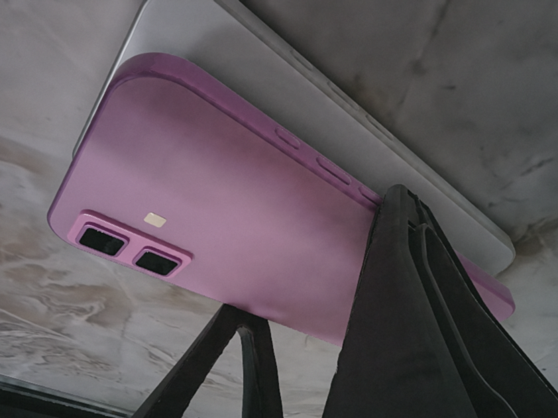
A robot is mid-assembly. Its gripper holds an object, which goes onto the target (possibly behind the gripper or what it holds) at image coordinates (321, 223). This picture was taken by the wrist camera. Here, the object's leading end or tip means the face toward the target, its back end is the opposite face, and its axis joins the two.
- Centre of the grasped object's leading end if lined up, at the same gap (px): (322, 248)
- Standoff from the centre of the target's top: 11 mm
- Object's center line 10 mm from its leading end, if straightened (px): (313, 285)
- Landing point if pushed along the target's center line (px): (312, 235)
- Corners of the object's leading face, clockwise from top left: (140, 21), (522, 296), (374, 346), (46, 215)
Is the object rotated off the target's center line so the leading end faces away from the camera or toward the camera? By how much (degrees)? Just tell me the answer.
Toward, 3°
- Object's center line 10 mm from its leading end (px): (312, 286)
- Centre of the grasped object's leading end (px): (312, 260)
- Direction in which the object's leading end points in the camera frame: [0.03, -0.82, 0.57]
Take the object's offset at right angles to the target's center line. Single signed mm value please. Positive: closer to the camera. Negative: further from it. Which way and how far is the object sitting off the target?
-6
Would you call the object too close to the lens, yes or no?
No
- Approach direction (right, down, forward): [0.01, -0.79, 0.62]
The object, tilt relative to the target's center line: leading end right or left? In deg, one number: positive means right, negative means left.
1
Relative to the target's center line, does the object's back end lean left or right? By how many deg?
Left, 1°
